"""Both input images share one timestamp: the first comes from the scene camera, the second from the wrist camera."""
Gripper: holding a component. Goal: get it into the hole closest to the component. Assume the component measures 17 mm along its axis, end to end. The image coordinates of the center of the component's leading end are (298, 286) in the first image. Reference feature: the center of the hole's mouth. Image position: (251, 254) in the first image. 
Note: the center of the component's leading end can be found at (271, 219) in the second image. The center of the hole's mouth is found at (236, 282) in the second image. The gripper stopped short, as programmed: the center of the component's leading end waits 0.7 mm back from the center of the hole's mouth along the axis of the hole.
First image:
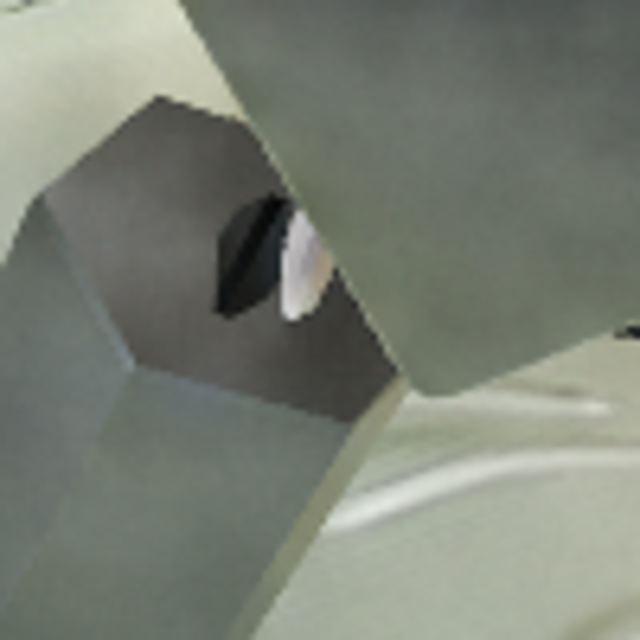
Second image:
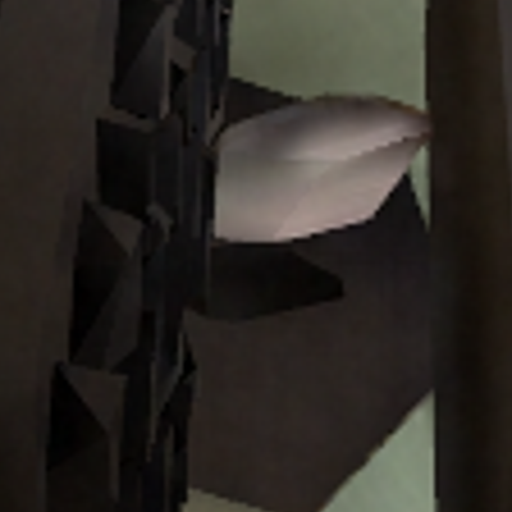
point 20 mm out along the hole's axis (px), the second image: (381, 85)
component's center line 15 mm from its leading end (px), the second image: (331, 130)
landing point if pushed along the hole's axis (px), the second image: (267, 225)
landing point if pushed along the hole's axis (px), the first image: (292, 297)
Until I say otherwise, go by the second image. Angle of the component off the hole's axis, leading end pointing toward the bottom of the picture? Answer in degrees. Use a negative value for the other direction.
-8
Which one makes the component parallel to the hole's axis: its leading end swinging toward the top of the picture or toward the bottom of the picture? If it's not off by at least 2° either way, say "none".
down
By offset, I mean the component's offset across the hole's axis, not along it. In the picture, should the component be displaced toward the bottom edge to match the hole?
Yes
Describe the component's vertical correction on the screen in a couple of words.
Move it down
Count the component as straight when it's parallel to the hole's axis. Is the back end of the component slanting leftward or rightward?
It slants leftward.
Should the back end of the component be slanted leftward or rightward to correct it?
It should be slanted rightward.
